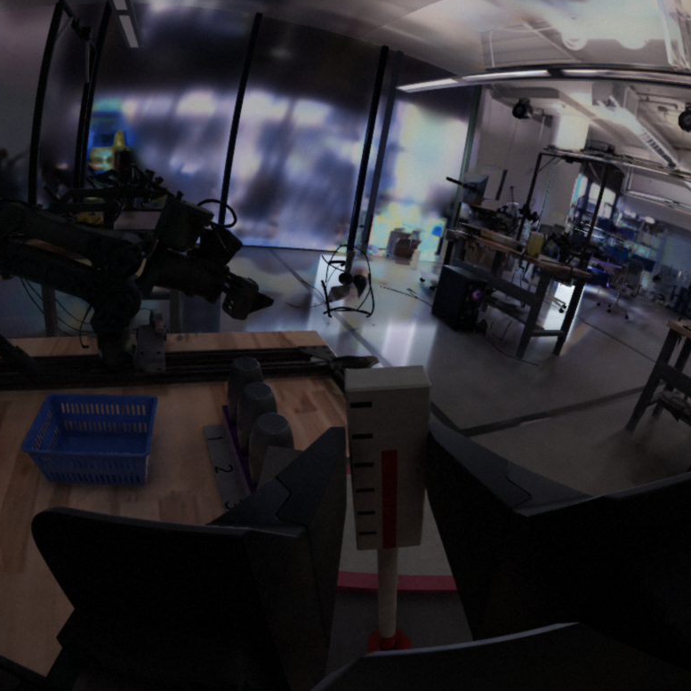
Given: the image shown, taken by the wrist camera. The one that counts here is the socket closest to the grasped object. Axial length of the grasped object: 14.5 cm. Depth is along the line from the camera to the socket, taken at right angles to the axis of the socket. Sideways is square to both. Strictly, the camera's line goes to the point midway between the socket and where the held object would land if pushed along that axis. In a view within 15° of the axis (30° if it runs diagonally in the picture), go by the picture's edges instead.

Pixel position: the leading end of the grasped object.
(387, 645)
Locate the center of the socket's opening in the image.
(389, 645)
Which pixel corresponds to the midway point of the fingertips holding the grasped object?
(386, 445)
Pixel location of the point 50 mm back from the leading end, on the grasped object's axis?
(387, 595)
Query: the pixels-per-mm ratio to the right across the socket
2.0
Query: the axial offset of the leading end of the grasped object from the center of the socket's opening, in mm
6.8 mm
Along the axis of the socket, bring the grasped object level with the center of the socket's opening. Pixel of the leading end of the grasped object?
(383, 650)
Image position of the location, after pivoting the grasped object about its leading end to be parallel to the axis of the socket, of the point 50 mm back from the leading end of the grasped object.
(416, 598)
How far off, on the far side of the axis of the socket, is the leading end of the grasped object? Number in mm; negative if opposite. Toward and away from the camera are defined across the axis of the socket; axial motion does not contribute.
-4.3
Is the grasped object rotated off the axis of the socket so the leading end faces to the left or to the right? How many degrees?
Right, 11.7°
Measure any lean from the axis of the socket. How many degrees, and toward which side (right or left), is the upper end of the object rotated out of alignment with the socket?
11.7° to the left
